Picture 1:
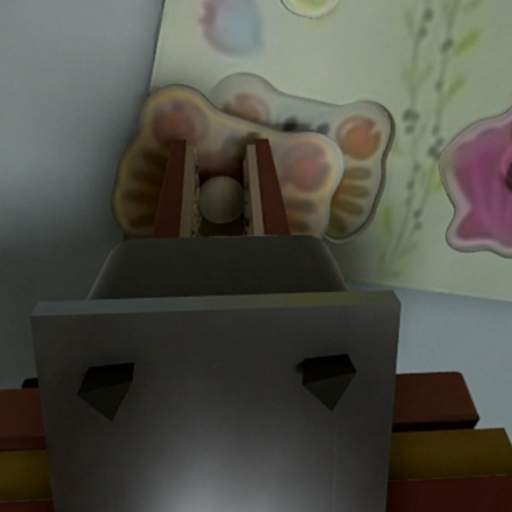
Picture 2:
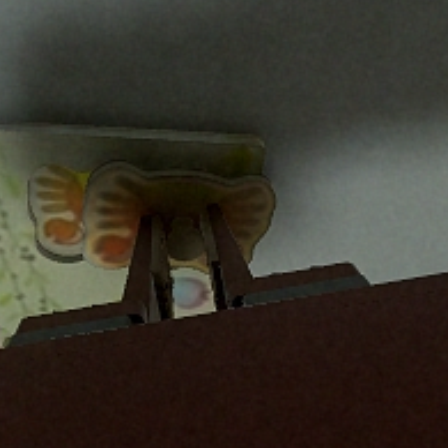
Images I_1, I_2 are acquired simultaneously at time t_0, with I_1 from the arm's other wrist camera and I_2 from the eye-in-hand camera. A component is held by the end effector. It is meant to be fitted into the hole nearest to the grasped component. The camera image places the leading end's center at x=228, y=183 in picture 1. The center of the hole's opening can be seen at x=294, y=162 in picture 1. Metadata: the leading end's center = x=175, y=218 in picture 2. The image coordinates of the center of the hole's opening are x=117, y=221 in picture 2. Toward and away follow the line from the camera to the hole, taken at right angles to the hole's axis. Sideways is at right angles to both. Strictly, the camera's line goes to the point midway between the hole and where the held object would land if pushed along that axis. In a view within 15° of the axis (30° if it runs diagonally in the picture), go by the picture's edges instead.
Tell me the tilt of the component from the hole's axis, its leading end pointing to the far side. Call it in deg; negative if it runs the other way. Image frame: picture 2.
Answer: -1
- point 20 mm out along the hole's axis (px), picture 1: x=312, y=183
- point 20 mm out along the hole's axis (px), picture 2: x=113, y=267
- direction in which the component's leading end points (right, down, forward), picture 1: [-0.06, -0.24, 0.97]
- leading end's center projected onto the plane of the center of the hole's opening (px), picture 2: x=175, y=206
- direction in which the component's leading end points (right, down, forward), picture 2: [-0.08, -0.61, 0.79]
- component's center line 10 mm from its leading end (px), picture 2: x=178, y=242
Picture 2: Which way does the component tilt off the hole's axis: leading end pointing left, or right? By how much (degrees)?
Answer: 5 degrees left
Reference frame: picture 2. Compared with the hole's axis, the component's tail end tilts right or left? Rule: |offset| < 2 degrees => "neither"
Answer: right
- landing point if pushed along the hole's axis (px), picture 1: x=226, y=177
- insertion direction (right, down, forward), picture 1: [-0.15, -0.27, 0.95]
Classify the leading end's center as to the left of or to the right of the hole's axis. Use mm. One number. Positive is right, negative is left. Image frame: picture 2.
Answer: 19
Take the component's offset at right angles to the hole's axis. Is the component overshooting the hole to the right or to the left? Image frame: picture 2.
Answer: right
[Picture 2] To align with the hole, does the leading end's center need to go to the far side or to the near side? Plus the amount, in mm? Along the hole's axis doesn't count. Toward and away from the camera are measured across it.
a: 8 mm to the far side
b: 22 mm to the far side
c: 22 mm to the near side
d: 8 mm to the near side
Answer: a
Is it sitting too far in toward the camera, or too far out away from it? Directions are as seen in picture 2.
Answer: Too far in toward the camera
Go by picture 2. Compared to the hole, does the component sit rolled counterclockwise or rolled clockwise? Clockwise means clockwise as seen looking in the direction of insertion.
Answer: clockwise
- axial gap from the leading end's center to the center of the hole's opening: 6 mm
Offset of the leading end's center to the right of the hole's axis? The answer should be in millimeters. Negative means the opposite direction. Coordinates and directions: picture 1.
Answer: -19
